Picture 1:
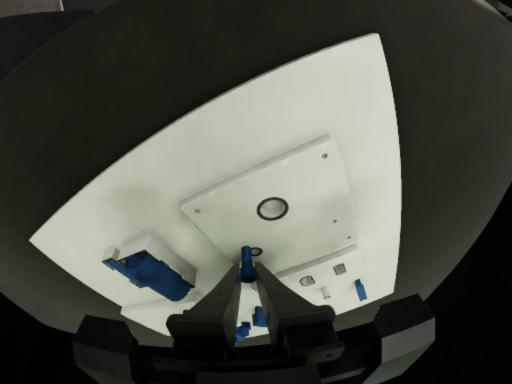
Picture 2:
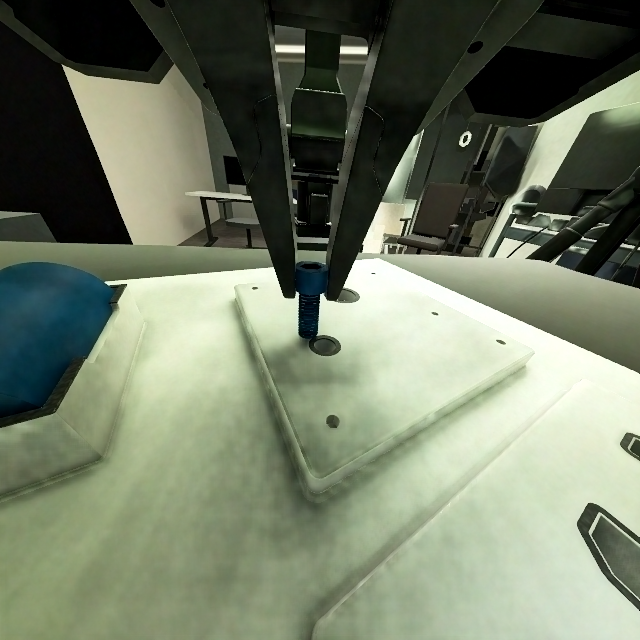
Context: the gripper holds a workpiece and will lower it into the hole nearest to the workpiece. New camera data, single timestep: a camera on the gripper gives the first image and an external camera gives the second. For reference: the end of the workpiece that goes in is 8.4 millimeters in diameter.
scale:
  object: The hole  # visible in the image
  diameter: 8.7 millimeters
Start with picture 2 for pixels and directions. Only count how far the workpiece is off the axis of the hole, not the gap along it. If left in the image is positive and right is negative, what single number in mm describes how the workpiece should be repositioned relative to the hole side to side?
-7.4 mm

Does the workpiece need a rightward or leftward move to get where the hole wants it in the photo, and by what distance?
Rightward, 7.4 mm

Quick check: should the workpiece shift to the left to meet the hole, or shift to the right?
It should shift to the right.

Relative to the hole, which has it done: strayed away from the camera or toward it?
away

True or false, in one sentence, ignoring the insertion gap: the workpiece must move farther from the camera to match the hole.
False, it must not move farther from the camera.

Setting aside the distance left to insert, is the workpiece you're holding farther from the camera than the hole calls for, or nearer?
Farther
